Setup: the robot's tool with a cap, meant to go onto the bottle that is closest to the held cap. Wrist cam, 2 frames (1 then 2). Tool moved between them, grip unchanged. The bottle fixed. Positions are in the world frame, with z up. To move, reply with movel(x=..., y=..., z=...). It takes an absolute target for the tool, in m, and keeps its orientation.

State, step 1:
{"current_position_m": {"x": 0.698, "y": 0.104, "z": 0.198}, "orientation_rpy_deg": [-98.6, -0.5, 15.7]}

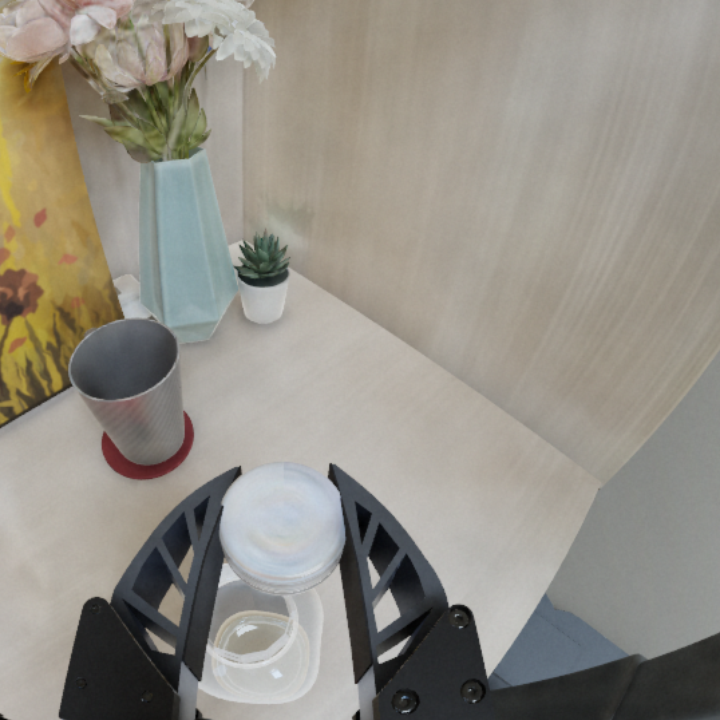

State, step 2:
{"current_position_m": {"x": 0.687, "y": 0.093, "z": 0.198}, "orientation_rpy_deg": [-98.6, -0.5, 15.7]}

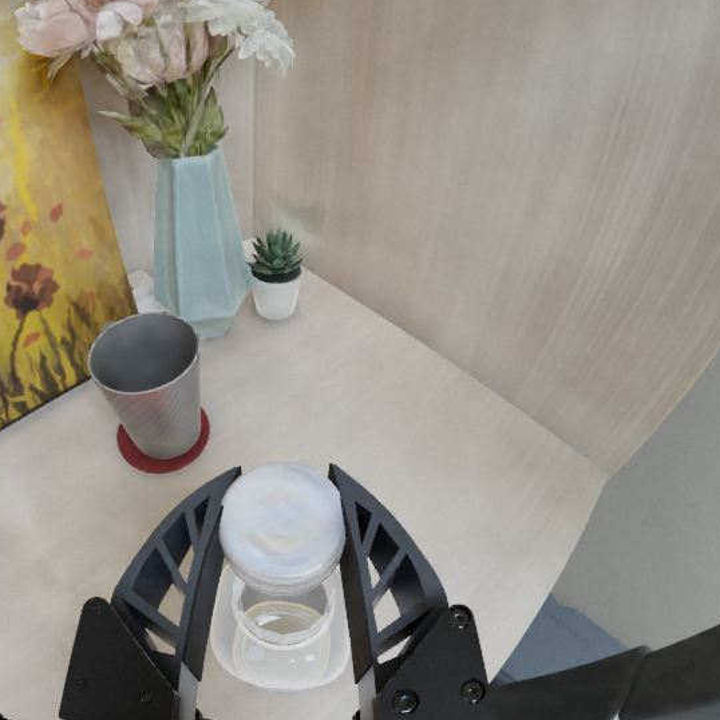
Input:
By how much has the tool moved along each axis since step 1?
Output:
{"x": -0.011, "y": -0.011, "z": 0.000}
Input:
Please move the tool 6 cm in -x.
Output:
movel(x=0.627, y=0.093, z=0.198)
